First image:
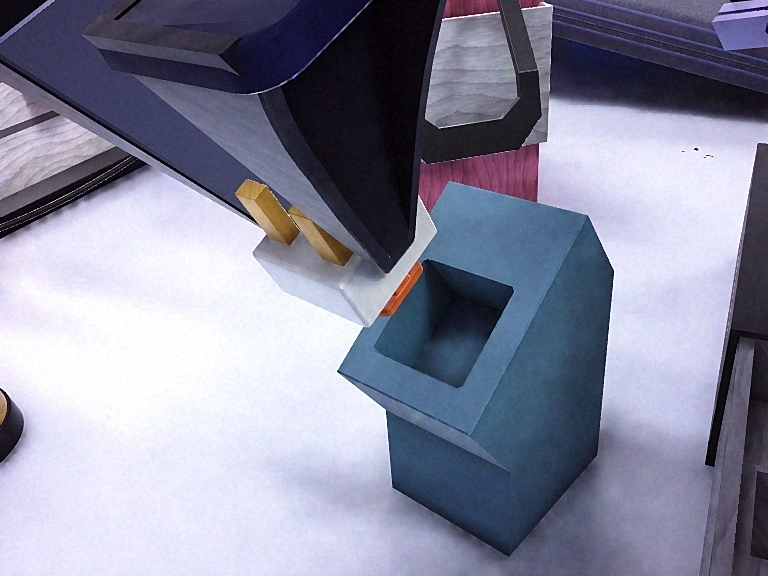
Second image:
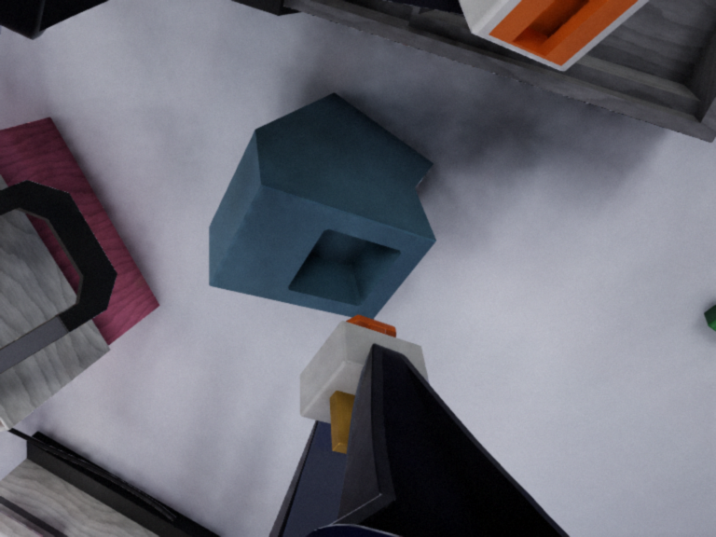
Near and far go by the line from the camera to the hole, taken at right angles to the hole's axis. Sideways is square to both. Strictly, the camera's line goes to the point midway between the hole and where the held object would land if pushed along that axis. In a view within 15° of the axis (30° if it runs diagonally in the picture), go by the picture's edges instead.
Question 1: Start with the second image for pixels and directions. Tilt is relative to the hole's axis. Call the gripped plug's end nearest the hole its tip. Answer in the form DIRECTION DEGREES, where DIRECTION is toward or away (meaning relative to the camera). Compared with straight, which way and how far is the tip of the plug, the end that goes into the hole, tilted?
away 5
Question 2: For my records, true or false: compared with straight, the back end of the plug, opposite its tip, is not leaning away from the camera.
True
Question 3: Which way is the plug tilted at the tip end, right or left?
Right
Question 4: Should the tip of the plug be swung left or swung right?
It should be swung left.
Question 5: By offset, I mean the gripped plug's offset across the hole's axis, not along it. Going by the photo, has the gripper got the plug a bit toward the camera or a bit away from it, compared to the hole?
A bit away from the camera, 6.7 mm.
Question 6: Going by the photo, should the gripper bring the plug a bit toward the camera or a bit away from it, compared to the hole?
A bit toward the camera, 6.7 mm.
